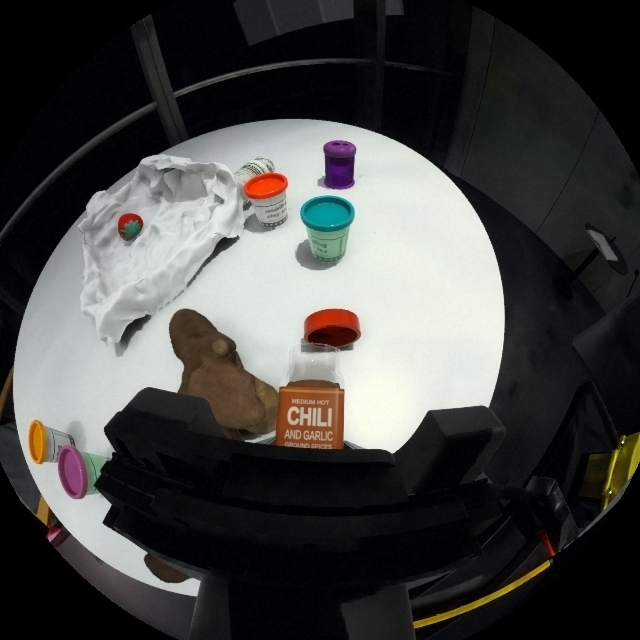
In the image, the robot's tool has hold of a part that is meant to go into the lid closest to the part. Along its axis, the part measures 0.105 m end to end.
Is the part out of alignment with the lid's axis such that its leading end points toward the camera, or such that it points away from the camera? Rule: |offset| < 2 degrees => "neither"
neither
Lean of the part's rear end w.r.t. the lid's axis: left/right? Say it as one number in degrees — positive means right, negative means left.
-5
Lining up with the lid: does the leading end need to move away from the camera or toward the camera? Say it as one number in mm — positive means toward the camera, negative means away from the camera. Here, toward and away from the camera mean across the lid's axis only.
-0.9
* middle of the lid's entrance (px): (332, 337)
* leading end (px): (315, 352)
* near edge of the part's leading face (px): (313, 342)
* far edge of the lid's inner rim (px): (332, 346)
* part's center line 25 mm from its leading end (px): (313, 385)
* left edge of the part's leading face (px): (289, 351)
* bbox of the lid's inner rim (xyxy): [307, 326, 357, 346]
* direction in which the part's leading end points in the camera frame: [0.04, -0.89, 0.46]
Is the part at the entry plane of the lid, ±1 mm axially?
no
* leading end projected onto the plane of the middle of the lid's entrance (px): (314, 337)
